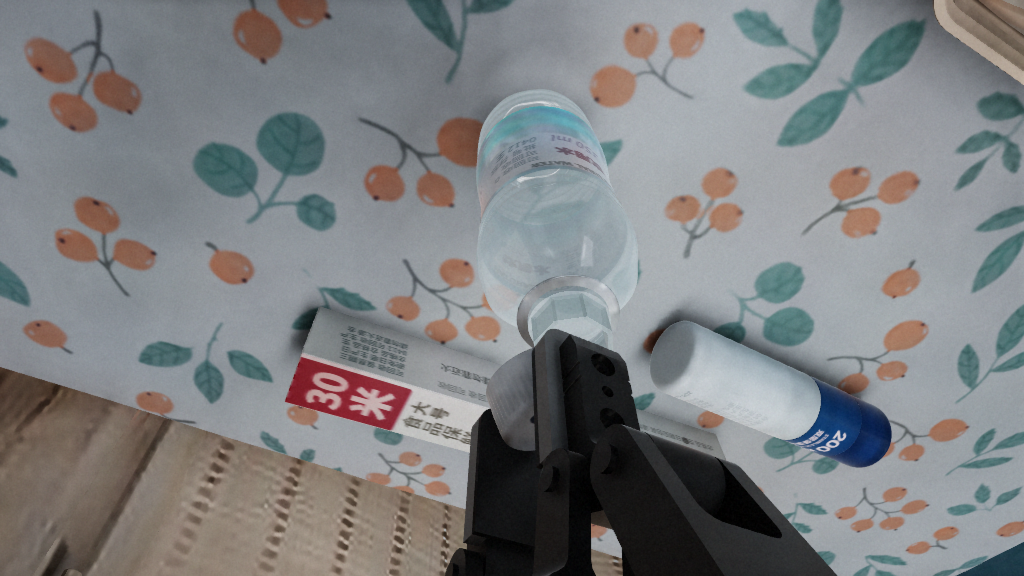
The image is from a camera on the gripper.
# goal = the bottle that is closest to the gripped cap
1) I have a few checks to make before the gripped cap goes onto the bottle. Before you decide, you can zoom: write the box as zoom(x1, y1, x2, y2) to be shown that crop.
zoom(410, 240, 650, 480)
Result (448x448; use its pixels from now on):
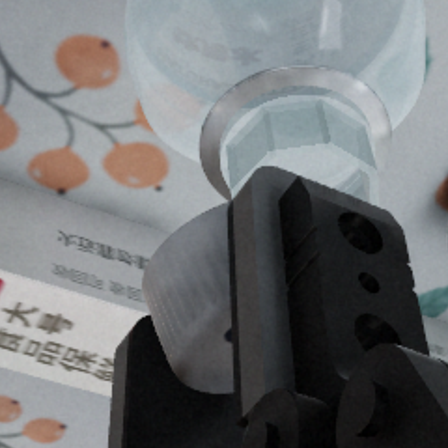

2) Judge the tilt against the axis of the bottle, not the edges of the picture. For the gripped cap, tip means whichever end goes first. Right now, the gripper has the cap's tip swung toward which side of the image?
Left

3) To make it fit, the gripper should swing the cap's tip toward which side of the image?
Right

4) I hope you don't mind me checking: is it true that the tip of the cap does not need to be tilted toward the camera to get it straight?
Yes

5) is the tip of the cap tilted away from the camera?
no

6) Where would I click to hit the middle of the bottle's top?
(306, 203)

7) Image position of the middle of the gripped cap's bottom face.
(234, 257)

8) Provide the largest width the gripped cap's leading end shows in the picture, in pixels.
197

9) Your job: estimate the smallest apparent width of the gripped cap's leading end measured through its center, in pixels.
104

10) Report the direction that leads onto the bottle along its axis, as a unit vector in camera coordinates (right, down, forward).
[-0.04, -0.58, 0.81]

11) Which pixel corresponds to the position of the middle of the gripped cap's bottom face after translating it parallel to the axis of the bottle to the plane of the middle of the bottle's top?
(230, 215)

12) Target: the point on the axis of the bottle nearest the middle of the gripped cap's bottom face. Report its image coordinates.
(314, 245)
